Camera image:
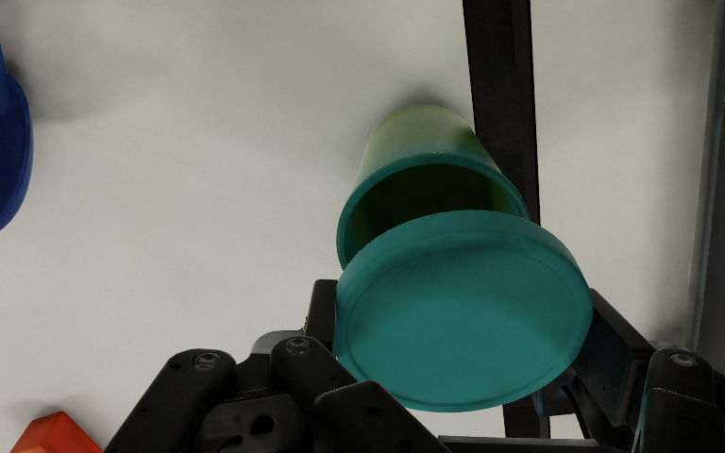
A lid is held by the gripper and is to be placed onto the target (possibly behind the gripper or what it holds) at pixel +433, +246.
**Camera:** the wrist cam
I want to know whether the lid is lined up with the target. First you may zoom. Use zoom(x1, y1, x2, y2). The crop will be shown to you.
zoom(220, 53, 620, 453)
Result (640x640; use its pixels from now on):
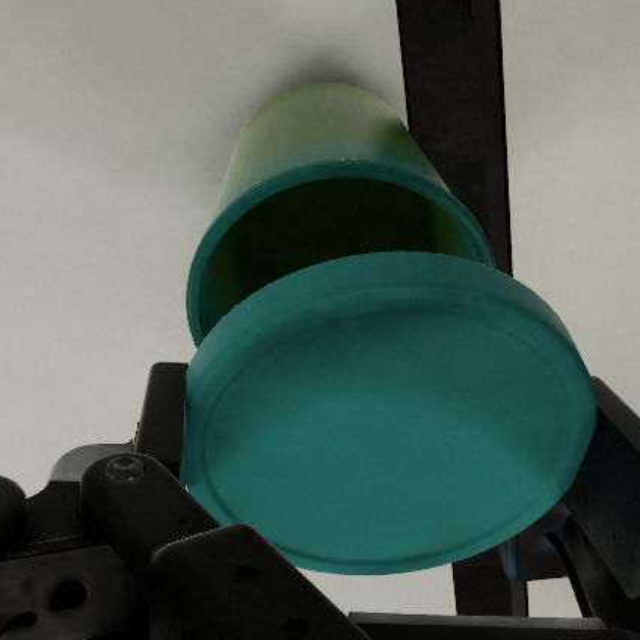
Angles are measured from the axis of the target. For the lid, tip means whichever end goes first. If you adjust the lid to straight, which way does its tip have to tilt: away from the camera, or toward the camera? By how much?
Away from the camera, 6 degrees
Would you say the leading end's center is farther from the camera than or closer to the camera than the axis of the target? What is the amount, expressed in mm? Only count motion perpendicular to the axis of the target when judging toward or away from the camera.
farther, 2.5 mm
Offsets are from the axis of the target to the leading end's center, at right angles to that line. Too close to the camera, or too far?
Too far.
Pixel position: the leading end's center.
(376, 412)
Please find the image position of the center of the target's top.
(340, 309)
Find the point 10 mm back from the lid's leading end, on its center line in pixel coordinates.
(384, 454)
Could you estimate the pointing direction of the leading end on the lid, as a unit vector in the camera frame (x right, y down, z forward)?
[0.00, -0.60, 0.80]
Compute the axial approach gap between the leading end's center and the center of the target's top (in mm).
32.2 mm
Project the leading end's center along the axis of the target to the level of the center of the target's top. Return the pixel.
(360, 316)
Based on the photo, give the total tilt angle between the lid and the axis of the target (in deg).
6°
